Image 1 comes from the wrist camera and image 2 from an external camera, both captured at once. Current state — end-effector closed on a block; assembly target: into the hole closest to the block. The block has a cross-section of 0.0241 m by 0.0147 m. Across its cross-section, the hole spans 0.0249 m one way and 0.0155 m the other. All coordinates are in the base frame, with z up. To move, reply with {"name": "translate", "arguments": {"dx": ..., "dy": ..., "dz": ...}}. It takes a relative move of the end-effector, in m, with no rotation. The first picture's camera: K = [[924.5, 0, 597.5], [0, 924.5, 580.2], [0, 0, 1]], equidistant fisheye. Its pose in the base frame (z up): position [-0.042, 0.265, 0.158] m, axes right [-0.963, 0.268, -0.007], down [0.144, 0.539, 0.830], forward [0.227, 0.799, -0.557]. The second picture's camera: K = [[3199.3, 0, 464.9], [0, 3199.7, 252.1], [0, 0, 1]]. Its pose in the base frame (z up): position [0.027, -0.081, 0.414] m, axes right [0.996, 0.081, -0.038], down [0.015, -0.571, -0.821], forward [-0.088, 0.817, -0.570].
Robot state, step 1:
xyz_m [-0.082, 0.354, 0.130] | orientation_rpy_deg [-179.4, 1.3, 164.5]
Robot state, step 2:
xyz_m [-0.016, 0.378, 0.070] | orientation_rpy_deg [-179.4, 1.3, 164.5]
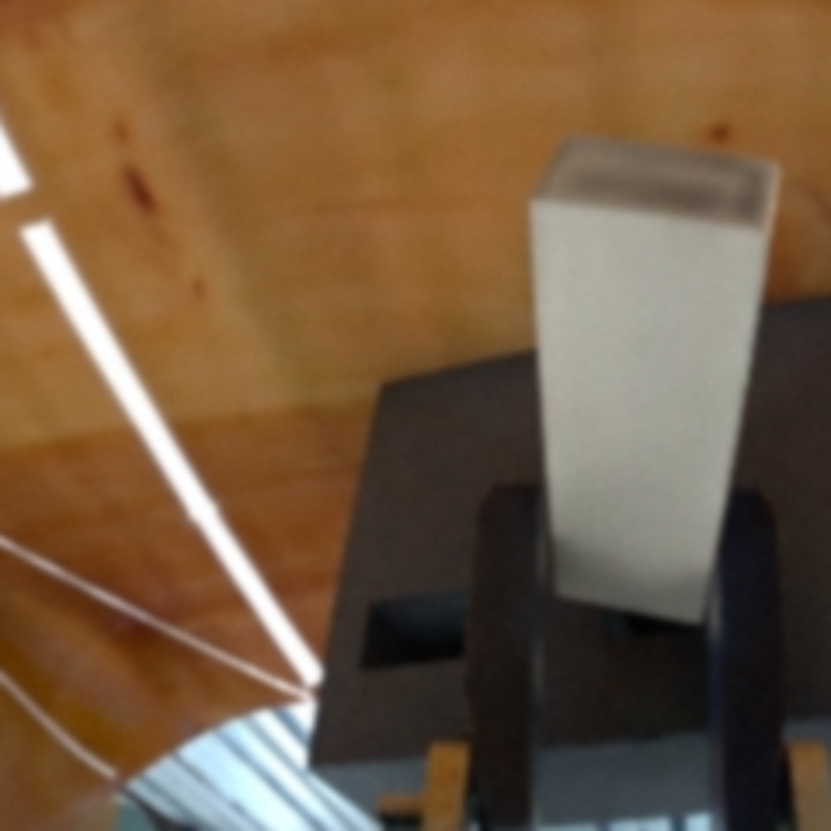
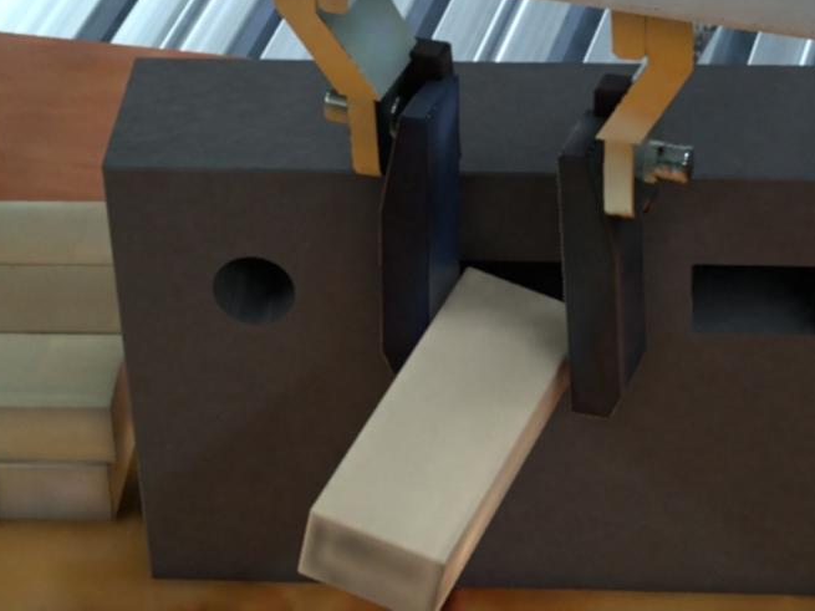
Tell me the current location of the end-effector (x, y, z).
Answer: [-0.016, 0.378, 0.070]
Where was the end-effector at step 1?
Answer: [-0.082, 0.354, 0.130]
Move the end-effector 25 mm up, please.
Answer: {"name": "translate", "arguments": {"dx": 0.000, "dy": 0.000, "dz": 0.025}}
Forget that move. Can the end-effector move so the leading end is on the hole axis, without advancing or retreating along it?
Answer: {"name": "translate", "arguments": {"dx": -0.004, "dy": 0.000, "dz": -0.001}}
